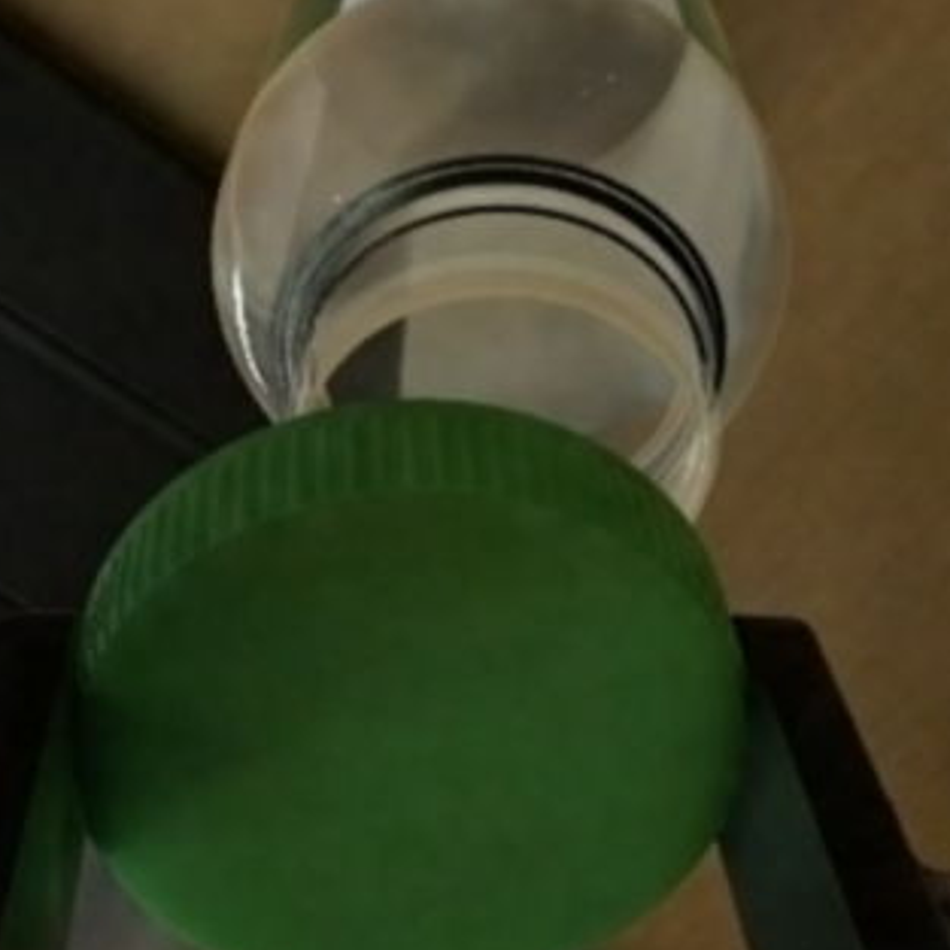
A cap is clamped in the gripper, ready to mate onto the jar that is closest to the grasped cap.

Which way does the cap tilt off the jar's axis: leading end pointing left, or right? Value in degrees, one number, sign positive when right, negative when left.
-5
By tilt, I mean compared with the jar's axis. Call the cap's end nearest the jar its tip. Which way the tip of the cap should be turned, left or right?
It should be turned to the right.
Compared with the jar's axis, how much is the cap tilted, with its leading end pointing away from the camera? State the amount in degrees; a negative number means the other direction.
5
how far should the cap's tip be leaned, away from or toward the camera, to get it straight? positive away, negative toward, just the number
-5°
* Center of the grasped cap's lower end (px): (408, 676)
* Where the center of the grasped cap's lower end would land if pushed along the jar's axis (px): (422, 451)
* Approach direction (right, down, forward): [0.03, -0.53, 0.85]
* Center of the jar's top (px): (501, 467)
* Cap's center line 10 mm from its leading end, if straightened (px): (402, 763)
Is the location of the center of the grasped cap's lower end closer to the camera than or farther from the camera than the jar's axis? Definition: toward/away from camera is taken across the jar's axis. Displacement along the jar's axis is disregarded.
Closer
